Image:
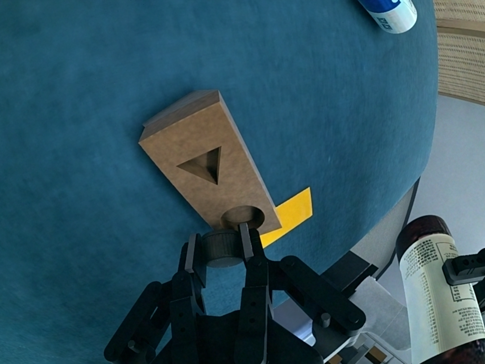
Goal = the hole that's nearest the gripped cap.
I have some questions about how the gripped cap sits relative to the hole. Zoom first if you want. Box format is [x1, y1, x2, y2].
[150, 150, 320, 320]
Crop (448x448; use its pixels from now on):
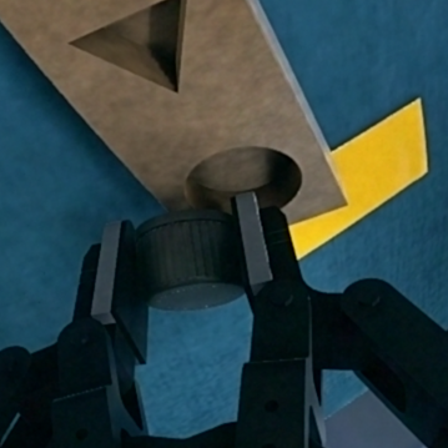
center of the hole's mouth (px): (243, 186)
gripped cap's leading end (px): (186, 231)
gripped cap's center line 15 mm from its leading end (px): (194, 281)
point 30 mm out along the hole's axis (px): (259, 276)
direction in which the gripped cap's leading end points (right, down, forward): [-0.17, -0.80, 0.57]
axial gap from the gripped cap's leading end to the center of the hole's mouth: 12.2 mm
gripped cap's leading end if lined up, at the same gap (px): (249, 221)
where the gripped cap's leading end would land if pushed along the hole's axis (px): (183, 196)
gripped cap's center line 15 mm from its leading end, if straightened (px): (191, 277)
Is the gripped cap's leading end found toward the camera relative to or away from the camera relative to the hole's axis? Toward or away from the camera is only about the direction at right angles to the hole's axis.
away
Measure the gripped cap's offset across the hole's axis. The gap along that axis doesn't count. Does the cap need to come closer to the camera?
Yes.
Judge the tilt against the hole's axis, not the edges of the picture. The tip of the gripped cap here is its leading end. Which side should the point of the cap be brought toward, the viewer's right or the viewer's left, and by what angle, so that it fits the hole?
The viewer's right, 2°
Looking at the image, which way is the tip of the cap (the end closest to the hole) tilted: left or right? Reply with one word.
left
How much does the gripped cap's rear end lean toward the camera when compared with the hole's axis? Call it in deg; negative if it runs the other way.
-11
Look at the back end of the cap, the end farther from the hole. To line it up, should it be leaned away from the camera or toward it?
Toward it
